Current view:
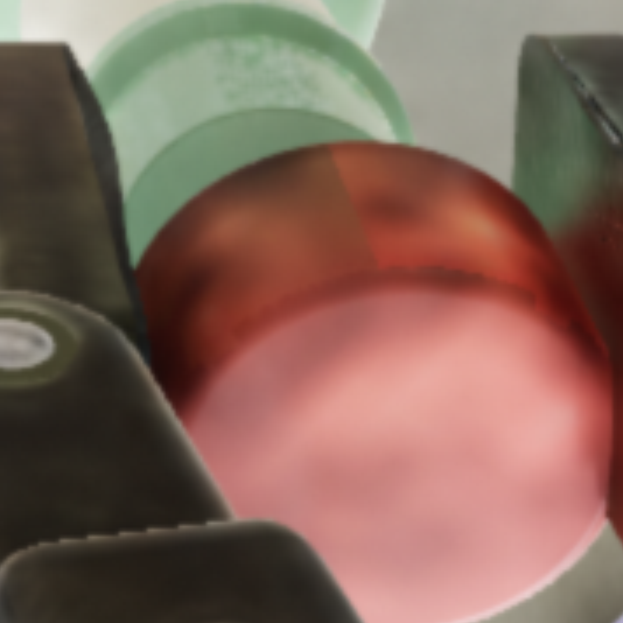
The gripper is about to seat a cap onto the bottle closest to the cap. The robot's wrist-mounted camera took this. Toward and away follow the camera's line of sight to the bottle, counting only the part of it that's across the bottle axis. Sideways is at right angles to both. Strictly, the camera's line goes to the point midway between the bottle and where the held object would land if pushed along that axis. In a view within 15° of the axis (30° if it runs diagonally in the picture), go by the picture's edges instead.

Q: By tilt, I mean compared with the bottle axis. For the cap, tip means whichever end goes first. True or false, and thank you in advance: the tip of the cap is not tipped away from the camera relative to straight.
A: True
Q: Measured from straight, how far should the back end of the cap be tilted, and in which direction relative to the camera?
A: 15°, toward the camera
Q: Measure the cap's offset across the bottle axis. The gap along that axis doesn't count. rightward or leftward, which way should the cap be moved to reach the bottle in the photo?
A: leftward
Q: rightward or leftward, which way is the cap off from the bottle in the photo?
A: rightward
